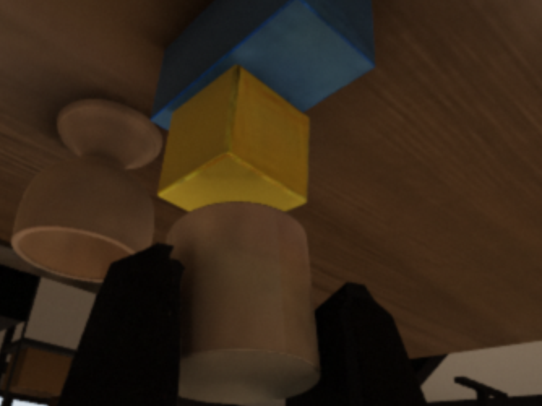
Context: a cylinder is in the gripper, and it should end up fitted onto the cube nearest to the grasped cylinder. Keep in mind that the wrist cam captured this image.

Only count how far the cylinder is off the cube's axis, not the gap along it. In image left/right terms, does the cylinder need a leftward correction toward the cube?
Yes
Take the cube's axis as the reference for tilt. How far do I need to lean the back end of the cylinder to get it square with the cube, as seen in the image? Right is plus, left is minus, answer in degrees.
-5°
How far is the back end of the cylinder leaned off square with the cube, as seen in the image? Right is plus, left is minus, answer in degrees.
5°
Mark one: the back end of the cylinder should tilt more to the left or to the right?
left
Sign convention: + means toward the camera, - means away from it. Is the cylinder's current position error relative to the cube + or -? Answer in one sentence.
The error is +.
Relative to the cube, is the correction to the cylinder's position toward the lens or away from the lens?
Away from the lens
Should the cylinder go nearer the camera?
No
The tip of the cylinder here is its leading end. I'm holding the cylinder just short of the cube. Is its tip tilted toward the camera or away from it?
Away from the camera.
